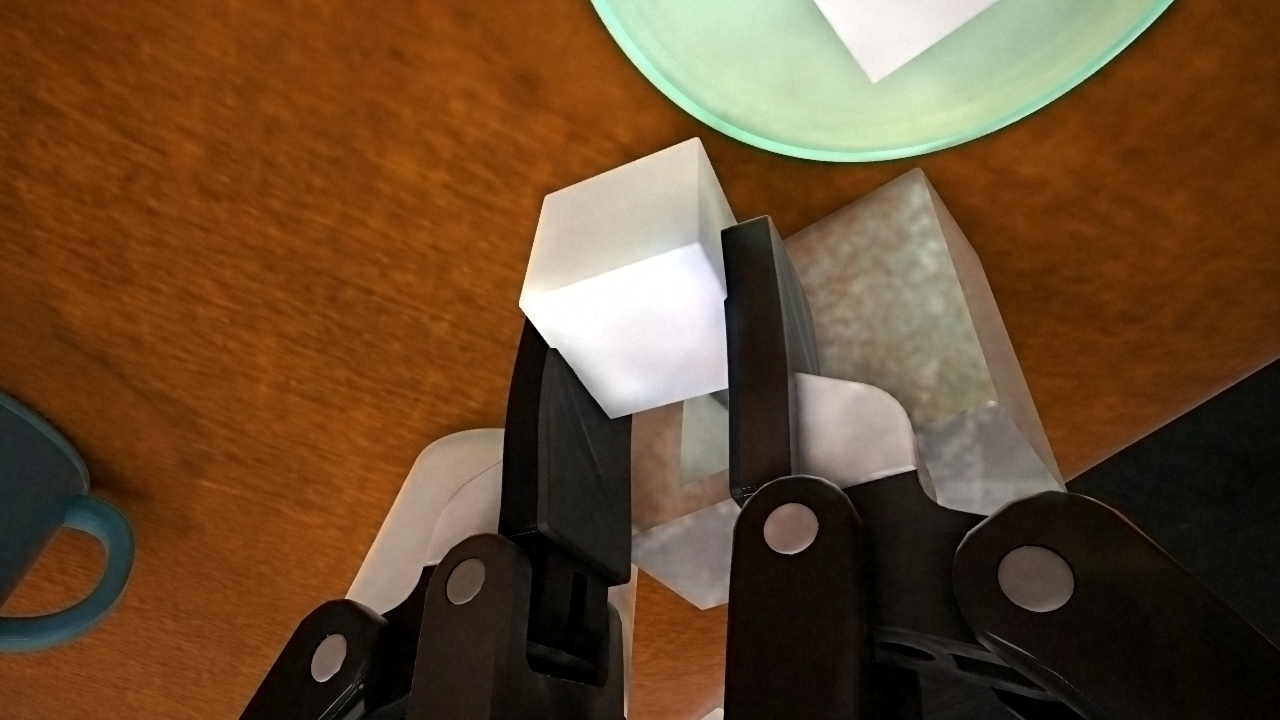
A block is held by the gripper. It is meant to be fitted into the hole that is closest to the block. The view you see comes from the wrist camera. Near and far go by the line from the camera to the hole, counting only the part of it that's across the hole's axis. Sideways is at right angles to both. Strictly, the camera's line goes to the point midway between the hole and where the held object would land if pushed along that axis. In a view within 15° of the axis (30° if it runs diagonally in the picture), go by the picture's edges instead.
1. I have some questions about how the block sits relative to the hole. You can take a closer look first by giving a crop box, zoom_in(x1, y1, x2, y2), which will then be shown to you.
zoom_in(470, 70, 940, 540)
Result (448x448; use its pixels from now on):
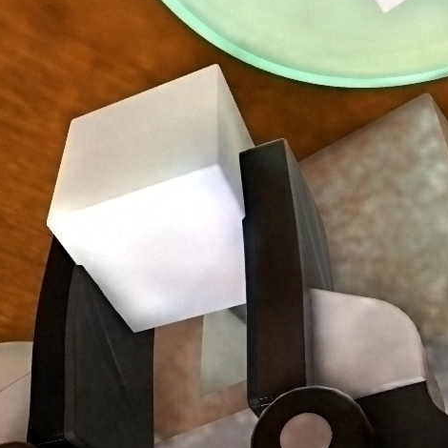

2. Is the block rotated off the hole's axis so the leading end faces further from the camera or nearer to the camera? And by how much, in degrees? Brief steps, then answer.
If it were straight, the block would be seen about 58° from end-on
It's seen about 50° from end-on
Its back end leans 58 - 50 = 8° nearer to the camera, so its leading end points further from the camera
So: 8° further

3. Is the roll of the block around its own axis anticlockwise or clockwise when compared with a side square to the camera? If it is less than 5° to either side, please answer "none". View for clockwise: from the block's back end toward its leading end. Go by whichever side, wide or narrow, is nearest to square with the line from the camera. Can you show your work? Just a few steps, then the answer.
Across its leading end, its midline runs from x=134, y=278 to x=278, y=236
Square to the camera, that would run from x=137, y=296 to x=271, y=219
So it's rolled about 21° clockwise
So: clockwise

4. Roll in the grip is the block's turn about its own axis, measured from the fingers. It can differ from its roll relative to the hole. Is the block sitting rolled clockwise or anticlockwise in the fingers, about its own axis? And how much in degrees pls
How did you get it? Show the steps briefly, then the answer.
Across its leading end, its midline runs from x=134, y=278 to x=278, y=236
Square in the fingers, that would run from x=135, y=276 to x=278, y=238
So it's rolled about 2° anticlockwise
So: 2° anticlockwise

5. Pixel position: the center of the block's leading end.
x=203, y=258

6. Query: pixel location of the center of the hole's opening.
x=262, y=311

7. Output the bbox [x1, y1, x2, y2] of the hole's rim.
[199, 228, 335, 398]

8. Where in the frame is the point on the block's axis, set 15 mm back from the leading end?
x=163, y=188

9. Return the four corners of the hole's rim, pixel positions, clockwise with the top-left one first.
x=205, y=287, x=322, y=228, x=335, y=343, x=199, y=398

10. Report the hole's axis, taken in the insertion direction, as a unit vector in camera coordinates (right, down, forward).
[0.64, 0.57, 0.51]

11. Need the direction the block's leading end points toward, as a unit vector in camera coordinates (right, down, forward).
[0.42, 0.65, 0.64]

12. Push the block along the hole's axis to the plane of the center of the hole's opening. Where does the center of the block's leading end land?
x=261, y=313
